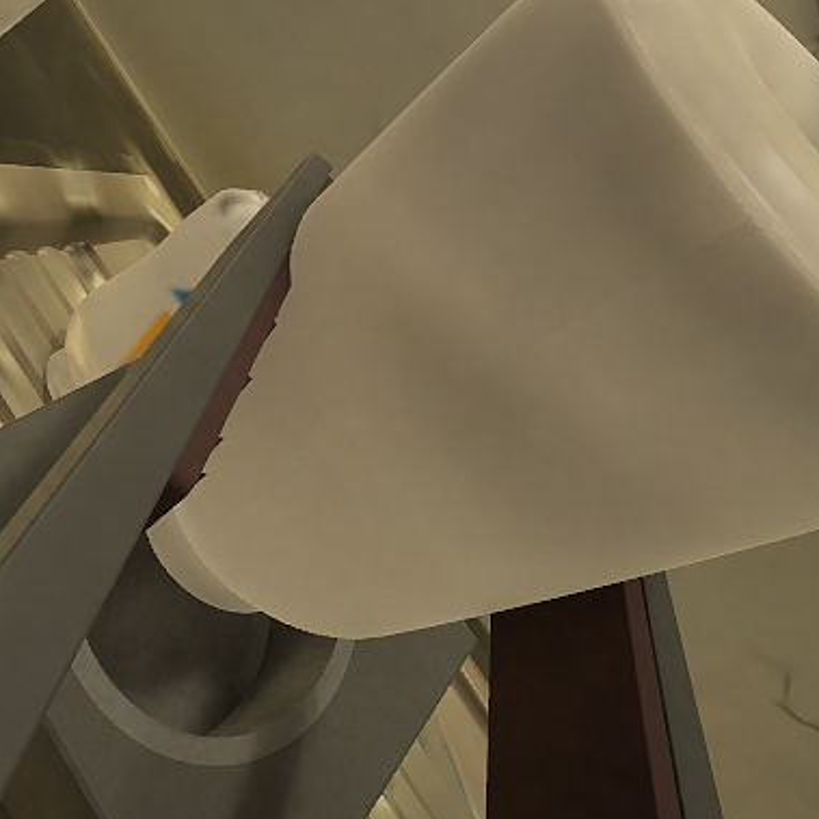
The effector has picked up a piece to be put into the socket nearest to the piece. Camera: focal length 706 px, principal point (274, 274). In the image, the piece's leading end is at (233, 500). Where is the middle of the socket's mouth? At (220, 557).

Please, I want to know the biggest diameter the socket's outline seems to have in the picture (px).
325 px
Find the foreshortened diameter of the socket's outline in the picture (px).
269 px
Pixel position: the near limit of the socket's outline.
(87, 643)
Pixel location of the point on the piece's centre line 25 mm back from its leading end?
(312, 453)
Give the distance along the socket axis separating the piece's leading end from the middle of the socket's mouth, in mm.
8.5 mm
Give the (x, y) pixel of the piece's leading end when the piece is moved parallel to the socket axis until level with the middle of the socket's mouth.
(211, 515)
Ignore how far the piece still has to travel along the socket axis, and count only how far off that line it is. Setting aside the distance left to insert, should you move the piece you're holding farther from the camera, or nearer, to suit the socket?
Nearer
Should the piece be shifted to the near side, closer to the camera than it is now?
Yes
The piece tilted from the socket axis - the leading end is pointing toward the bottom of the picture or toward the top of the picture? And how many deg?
Up, 1 degree
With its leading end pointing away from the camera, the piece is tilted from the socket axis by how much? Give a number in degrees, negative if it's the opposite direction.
1
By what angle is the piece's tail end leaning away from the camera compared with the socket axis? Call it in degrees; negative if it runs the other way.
-1
